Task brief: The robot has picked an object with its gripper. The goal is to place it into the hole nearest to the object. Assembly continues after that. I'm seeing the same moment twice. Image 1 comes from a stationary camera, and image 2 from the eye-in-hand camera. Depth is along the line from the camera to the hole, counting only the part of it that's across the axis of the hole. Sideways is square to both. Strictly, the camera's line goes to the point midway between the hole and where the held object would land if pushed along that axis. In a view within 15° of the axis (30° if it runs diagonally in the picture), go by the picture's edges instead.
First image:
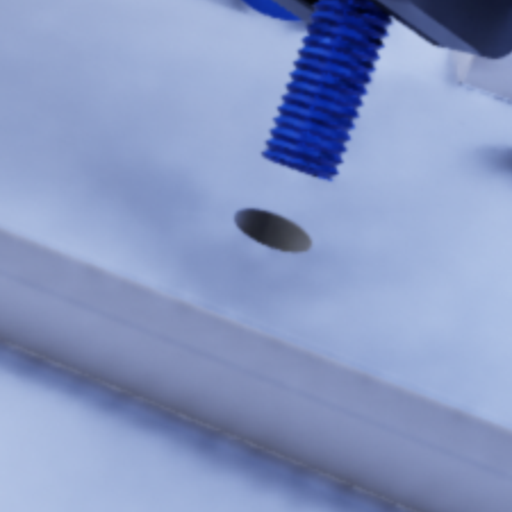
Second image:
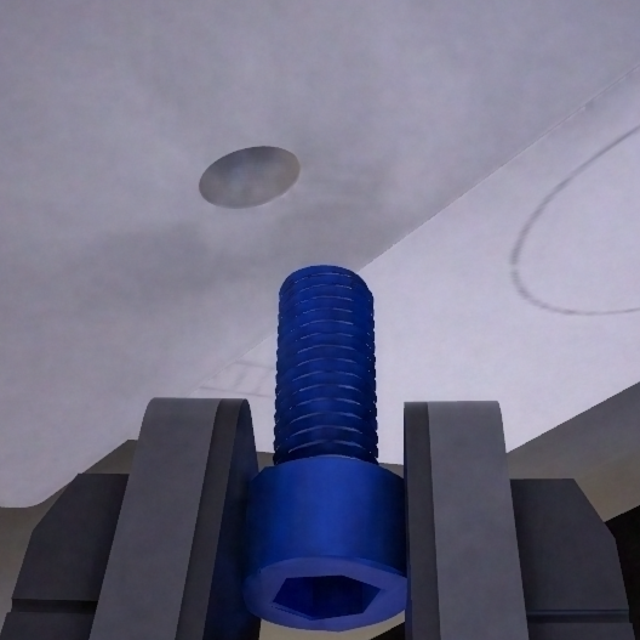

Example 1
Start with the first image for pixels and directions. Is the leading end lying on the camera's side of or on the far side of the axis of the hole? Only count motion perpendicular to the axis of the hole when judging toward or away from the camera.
Camera's side
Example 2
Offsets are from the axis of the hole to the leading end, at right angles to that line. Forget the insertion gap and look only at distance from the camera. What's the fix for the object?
Move it away from the camera.
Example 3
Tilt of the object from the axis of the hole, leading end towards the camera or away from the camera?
Towards
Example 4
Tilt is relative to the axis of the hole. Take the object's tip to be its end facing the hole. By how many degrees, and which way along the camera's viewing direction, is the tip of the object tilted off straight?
18.2° toward the camera
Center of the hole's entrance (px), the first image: (272, 229)
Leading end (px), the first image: (297, 168)
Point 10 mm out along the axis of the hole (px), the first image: (303, 153)
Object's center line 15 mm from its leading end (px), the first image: (345, 35)
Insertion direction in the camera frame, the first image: [-0.25, 0.89, 0.38]
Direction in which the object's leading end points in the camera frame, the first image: [-0.32, 0.94, 0.07]
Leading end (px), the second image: (326, 294)
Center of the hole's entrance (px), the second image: (250, 179)
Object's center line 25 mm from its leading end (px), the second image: (327, 554)
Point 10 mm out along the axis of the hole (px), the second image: (276, 275)
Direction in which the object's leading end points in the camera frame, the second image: [-0.01, -0.78, 0.63]
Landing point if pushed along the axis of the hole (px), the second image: (298, 197)
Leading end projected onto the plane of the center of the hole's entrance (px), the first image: (264, 251)
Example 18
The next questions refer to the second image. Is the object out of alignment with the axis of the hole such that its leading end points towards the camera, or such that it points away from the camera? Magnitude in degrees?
Away, 13.7°
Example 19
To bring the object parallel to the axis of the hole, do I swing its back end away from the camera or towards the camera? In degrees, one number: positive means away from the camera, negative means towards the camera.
13.7
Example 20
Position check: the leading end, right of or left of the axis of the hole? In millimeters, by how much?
Right, 3.7 mm
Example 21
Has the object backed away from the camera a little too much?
Yes
